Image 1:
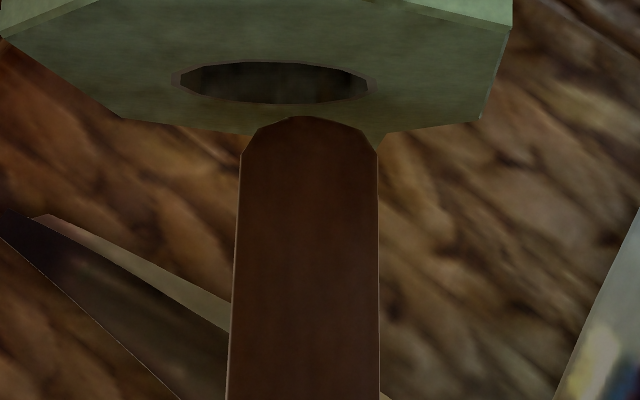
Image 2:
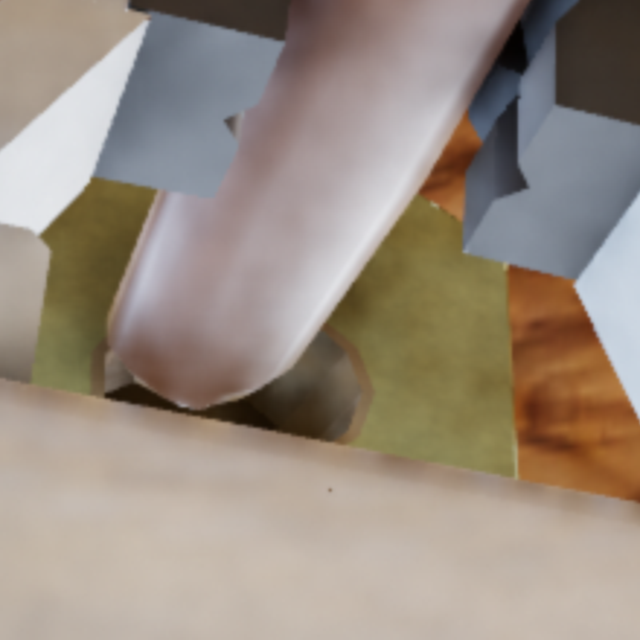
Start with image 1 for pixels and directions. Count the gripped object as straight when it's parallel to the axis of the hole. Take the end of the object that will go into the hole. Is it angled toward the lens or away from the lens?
Toward the lens
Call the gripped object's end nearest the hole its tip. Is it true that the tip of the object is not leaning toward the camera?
No
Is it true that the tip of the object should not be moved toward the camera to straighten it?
Yes
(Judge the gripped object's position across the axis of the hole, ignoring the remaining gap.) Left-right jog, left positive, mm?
5 mm
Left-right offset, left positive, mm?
-5 mm
